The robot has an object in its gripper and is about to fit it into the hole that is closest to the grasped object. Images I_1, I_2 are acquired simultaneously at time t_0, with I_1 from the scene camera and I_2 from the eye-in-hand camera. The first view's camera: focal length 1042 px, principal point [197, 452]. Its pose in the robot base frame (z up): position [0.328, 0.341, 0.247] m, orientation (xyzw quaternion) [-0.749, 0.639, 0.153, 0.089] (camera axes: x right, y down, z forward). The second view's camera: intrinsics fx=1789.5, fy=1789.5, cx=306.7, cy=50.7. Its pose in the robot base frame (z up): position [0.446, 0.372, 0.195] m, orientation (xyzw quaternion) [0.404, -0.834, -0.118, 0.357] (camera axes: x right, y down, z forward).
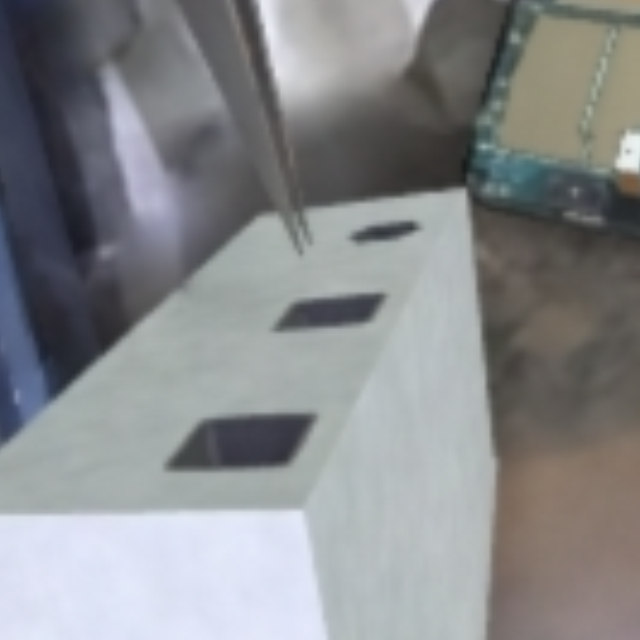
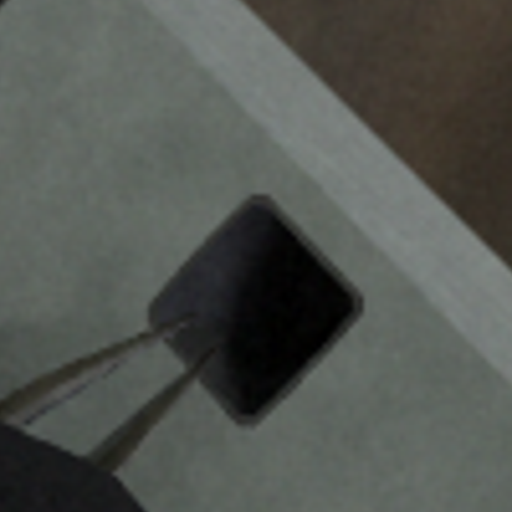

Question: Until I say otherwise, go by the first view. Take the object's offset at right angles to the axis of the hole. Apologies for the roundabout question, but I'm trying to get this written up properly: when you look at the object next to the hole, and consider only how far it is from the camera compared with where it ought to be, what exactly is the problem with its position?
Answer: It's too close to the camera

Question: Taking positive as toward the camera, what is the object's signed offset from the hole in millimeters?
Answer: +1.3 mm

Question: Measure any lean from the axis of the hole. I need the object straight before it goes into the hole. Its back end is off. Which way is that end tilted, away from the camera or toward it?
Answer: Toward the camera.

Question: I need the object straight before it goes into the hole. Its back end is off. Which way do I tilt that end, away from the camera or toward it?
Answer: Away from the camera.

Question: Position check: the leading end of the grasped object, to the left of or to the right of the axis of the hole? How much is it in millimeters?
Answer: 2.1 mm left

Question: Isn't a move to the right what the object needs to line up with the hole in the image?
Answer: Yes

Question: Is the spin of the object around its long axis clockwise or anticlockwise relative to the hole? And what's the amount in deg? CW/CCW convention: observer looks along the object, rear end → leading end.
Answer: 12° clockwise

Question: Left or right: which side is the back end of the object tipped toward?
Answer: Left
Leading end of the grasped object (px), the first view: [305, 250]
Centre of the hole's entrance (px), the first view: [330, 311]
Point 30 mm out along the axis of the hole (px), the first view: [296, 98]
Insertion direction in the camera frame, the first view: [0.20, 0.90, 0.40]
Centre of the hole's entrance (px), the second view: [253, 309]
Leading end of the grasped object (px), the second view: [206, 331]
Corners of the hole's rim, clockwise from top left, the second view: [257, 195], [361, 306], [248, 425], [149, 312]
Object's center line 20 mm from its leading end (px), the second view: [130, 388]
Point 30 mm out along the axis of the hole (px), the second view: [87, 274]
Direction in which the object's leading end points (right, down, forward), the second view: [0.20, -0.03, 0.98]
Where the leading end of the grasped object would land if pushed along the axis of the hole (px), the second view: [253, 338]
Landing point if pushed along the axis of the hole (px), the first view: [316, 316]
